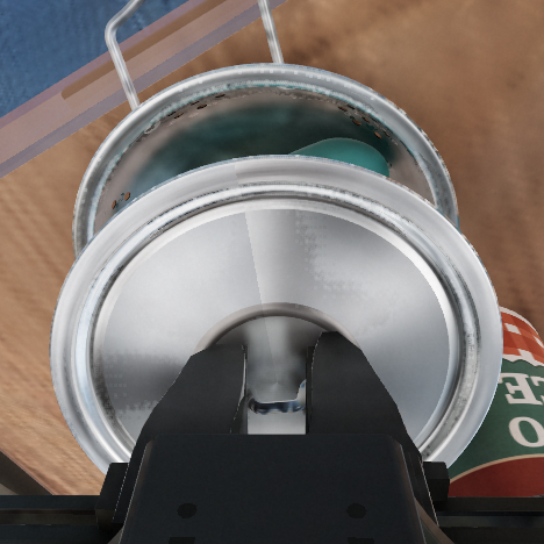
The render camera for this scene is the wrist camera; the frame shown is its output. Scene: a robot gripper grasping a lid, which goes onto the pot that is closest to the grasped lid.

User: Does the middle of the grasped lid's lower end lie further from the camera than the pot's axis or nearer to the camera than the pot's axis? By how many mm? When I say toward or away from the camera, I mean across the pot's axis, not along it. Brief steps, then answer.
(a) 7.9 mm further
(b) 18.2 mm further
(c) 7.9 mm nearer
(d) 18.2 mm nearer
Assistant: Leading end at [276, 370], pot at [266, 260]
Gap along the axis ≈ 34.5 mm
Pushed straight on, it lands at [271, 285]
Its miss has a component of 24.8 px further from the camera
Scale that way ≈ 3.13 px/mm
Offset = 24.8 / 3.13 = 7.9 mm
Answer: a
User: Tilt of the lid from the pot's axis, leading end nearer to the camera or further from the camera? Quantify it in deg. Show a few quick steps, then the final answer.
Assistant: Leading end at [276, 370]
10 mm back along its center line: [278, 396]
If it were straight, that would be at [278, 401]
The difference has a component of 4.6 px nearer to the camera
At about 3.36 px/mm, that's 4.6 / 3.36 = 1.4 mm
Its back end leans asin(1.4 / 10) = 8° that way, so its leading end points further from the camera
Answer: 8° further
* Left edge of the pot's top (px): [74, 271]
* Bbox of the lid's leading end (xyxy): [53, 154, 497, 528]
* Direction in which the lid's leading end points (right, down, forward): [-0.02, -0.47, 0.88]
